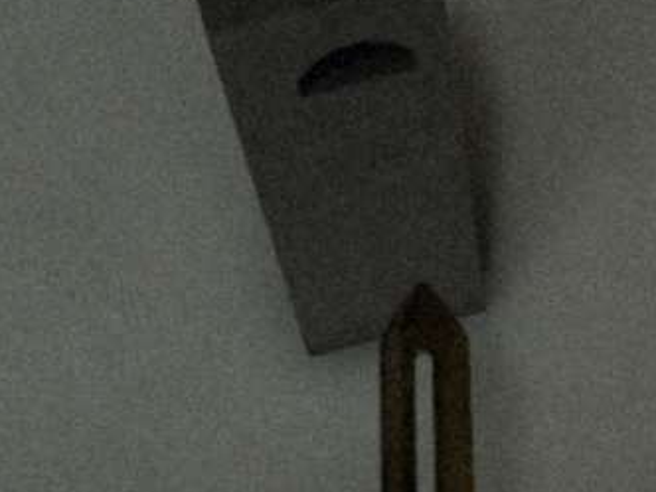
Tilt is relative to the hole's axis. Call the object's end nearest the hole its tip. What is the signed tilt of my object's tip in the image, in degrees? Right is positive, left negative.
13°

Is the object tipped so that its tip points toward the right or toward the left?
Its tip points toward the right.

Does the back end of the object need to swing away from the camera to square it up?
Yes

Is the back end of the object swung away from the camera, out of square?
No

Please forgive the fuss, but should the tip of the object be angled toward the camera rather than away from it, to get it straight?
Yes
